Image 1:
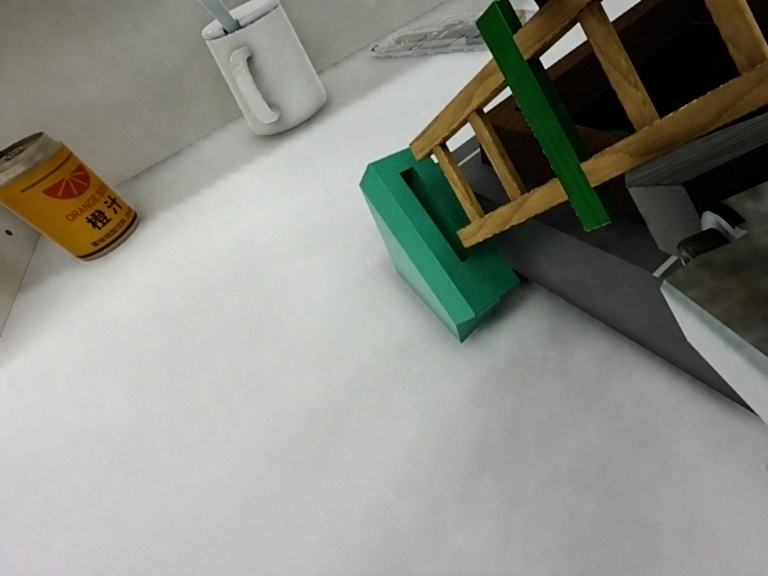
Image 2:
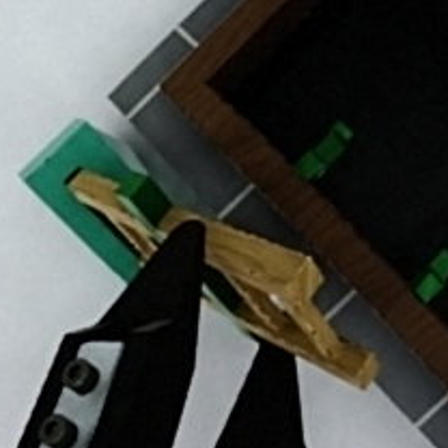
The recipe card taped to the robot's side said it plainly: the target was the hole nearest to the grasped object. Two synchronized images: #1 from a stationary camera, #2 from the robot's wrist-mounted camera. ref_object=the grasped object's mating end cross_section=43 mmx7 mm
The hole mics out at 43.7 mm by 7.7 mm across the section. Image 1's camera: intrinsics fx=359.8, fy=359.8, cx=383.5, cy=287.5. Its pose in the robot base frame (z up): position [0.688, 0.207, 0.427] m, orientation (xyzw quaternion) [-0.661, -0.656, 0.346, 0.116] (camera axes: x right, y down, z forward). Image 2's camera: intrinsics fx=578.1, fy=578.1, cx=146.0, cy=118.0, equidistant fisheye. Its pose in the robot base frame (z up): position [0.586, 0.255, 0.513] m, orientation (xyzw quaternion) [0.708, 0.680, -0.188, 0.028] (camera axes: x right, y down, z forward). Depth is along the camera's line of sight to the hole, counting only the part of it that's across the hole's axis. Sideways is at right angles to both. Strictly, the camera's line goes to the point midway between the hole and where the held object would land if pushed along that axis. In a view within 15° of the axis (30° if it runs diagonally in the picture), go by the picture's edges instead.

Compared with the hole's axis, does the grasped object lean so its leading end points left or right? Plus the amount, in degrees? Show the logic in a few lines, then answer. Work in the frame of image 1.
Leading end at [442, 194]
50 mm back along its center line: [565, 106]
If it were straight, that would be at [536, 85]
The difference has a component of 35.8 px right
At about 4.0 px/mm, that's 35.8 / 4.0 = 9.0 mm
Its rear end leans asin(9.0 / 50) = 10° that way, so its leading end points left
Answer: Left, 10 degrees
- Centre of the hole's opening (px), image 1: [437, 213]
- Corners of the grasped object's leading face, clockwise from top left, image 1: [407, 145], [420, 141], [476, 241], [464, 248]
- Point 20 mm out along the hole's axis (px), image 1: [462, 185]
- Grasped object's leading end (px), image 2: [116, 223]
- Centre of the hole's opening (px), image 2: [115, 219]
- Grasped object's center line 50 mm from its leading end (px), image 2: [215, 273]
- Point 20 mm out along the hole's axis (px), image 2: [135, 234]
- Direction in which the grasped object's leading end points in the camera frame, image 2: [-0.52, -0.09, 0.85]
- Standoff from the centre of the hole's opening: 10.5 mm
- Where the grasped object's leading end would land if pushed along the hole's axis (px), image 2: [107, 216]
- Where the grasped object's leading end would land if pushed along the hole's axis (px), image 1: [430, 208]
